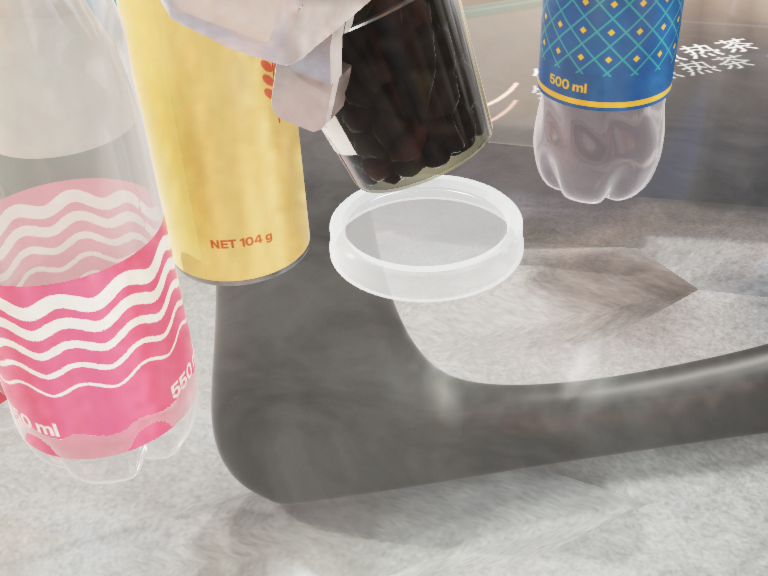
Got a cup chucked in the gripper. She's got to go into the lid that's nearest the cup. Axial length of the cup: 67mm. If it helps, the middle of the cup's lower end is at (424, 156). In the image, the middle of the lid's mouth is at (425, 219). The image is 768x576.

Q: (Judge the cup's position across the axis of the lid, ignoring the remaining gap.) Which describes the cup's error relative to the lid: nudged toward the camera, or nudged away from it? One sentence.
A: It's nudged away from the camera.

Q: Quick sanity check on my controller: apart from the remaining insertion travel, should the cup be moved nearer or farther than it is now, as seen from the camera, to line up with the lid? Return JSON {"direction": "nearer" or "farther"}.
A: {"direction": "nearer"}

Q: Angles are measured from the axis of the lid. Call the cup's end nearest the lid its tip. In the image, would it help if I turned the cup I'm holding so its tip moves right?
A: No

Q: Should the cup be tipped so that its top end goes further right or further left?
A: right

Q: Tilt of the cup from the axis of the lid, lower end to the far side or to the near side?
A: near side

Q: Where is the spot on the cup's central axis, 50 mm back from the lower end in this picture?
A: (367, 19)

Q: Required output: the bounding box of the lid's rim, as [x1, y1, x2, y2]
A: [342, 178, 509, 265]

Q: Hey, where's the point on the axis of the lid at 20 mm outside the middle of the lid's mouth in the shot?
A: (424, 169)

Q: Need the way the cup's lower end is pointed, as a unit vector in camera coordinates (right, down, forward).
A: [0.39, 0.82, 0.42]

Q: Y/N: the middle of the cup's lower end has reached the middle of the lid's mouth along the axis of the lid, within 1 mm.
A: no

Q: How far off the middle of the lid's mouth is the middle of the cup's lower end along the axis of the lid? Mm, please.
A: 23.3 mm

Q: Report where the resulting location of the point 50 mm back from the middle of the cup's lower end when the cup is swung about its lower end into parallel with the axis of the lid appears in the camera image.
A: (421, 13)

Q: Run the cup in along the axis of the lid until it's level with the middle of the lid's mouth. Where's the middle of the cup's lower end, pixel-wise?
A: (425, 215)
